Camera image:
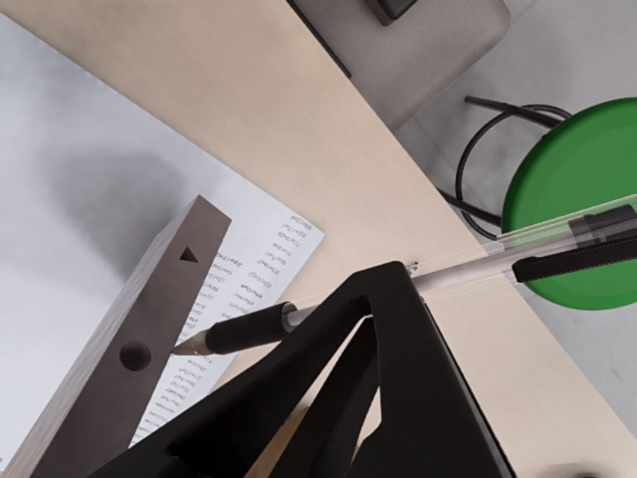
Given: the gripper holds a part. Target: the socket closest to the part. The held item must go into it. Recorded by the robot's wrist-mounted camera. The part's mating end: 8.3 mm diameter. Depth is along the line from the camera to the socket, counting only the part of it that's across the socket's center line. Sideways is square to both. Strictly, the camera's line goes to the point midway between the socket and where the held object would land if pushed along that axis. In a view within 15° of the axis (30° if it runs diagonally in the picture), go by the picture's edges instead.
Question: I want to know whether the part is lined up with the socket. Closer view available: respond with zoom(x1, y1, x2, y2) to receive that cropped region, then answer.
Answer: zoom(70, 240, 240, 410)
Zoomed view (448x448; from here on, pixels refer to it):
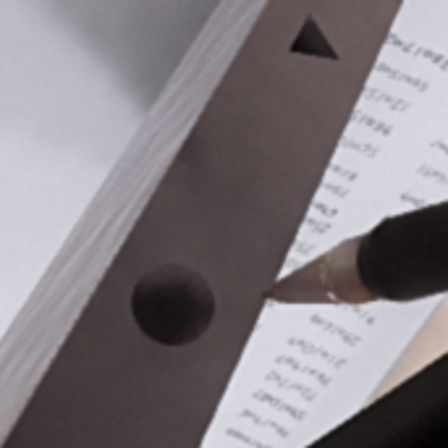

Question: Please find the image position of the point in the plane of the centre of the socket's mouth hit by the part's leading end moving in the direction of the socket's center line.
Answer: [226, 321]

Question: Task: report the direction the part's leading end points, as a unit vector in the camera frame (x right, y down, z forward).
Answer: [-0.83, 0.31, 0.47]

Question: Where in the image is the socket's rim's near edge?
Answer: [139, 327]

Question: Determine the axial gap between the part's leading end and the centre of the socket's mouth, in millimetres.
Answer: 10

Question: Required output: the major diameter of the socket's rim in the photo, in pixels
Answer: 85

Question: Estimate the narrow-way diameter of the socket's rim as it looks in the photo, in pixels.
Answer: 81

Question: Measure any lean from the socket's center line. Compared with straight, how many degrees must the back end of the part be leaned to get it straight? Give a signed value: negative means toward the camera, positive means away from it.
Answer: -3°

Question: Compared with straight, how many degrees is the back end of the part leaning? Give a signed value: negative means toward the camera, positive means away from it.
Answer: +3°

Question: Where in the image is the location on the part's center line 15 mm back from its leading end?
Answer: [342, 274]

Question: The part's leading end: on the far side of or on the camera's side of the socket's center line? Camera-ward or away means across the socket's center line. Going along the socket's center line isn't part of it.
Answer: Far side

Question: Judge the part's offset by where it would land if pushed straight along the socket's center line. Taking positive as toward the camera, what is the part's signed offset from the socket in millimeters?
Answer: -5 mm

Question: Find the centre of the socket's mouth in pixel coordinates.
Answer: [174, 303]

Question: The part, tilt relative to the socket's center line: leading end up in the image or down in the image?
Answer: Up

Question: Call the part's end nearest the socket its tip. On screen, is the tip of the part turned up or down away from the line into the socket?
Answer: up

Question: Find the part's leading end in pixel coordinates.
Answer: [264, 296]
